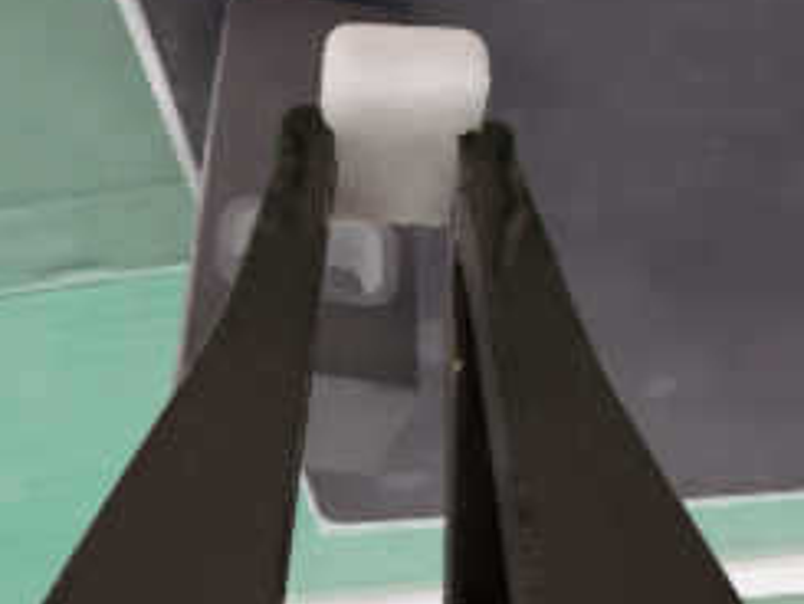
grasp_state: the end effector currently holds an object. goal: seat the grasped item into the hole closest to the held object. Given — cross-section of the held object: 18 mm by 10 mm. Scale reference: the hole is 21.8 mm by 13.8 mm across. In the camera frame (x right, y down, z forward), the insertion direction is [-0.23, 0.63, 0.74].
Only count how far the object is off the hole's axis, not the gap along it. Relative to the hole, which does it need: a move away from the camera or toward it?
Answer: away

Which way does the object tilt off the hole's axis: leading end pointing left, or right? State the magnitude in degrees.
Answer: right, 8°

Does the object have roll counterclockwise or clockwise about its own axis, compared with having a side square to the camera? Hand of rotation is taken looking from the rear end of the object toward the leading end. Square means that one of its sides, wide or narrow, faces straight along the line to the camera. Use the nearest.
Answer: counterclockwise
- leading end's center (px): (386, 202)
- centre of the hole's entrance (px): (309, 250)
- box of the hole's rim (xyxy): [234, 206, 381, 295]
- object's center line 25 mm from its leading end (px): (408, 52)
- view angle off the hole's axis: 38°
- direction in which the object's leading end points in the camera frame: [-0.10, 0.66, 0.75]
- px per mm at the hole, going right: 6.8
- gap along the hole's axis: 27.5 mm
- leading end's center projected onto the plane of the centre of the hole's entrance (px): (341, 324)
